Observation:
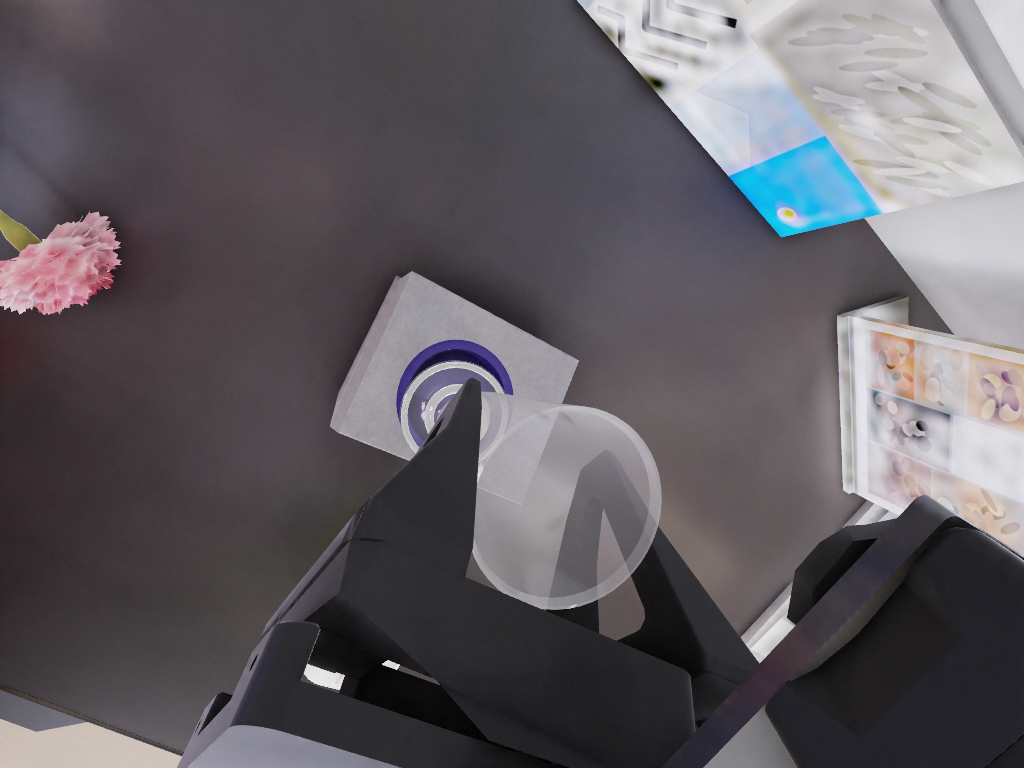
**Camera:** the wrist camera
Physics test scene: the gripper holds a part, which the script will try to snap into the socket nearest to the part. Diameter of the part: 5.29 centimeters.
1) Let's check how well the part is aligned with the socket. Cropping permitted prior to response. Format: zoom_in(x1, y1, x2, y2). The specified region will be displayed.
zoom_in(220, 178, 810, 768)
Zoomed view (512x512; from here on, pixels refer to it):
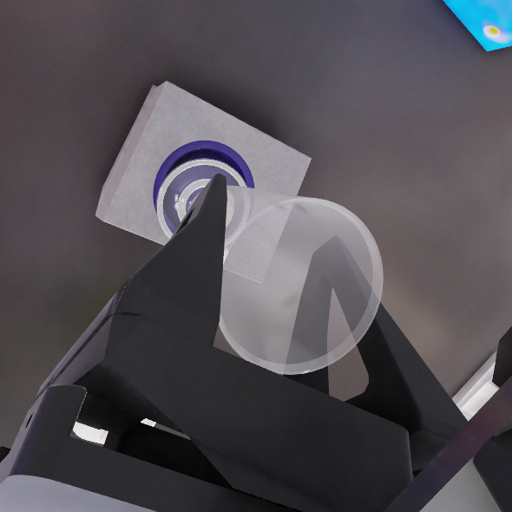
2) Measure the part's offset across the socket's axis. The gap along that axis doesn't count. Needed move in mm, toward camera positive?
-6 mm
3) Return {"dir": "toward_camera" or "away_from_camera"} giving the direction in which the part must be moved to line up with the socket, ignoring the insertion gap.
{"dir": "away_from_camera"}
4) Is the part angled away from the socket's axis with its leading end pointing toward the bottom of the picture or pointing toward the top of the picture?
Up
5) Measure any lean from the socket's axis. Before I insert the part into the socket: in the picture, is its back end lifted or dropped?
Dropped
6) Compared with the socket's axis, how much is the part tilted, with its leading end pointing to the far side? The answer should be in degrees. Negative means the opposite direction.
7
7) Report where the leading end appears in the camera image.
(204, 205)
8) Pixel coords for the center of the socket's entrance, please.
(206, 193)
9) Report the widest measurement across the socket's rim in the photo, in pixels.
90 px
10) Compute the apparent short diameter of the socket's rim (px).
85 px
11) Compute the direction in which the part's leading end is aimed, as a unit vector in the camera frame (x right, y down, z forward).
[-0.28, -0.09, 0.96]
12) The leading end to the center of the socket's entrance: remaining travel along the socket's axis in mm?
18 mm
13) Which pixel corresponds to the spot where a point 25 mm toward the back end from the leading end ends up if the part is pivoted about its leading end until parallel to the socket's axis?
(219, 209)
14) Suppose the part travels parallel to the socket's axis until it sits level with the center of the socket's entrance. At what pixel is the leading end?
(194, 203)
